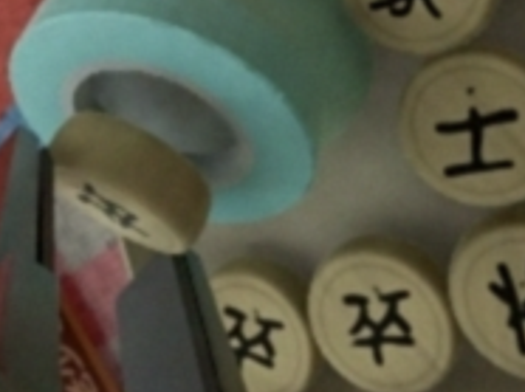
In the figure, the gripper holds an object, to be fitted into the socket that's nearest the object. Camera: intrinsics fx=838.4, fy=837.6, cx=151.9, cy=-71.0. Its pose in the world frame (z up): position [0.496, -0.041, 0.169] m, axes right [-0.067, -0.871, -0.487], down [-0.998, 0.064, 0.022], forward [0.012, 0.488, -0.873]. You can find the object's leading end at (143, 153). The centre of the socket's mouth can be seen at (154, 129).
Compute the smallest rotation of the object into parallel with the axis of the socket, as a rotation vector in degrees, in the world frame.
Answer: [10, 8, 8]
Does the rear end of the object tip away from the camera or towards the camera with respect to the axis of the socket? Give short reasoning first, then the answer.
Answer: If it were straight, the object would be seen about 60° from end-on
It's seen about 74° from end-on
Its rear end leans 74 - 60 = 14° away from the camera, so its leading end points towards the camera
=> away
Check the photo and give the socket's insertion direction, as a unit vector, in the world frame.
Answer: [0.62, 0.00, -0.78]
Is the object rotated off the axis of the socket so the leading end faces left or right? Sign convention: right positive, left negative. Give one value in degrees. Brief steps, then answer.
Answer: Leading end at (143, 153)
10 mm back along its center line: (114, 206)
If it were straight, that would be at (121, 204)
The difference has a component of 6.7 px left
At about 6.24 px/mm, that's 6.7 / 6.24 = 1.1 mm
Its rear end leans asin(1.1 / 10) = 6° that way, so its leading end points right
=> +6
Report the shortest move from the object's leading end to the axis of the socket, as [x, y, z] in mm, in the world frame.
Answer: [-0.2, 0.1, -0.2]
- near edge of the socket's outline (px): (174, 81)
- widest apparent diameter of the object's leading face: 162 px
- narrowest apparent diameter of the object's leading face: 46 px
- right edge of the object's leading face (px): (214, 194)
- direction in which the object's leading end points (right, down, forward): [0.48, -0.73, 0.49]
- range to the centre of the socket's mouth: 14.9 cm
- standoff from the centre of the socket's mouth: 5.2 mm
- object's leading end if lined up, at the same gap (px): (143, 154)
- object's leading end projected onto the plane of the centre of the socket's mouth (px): (154, 128)
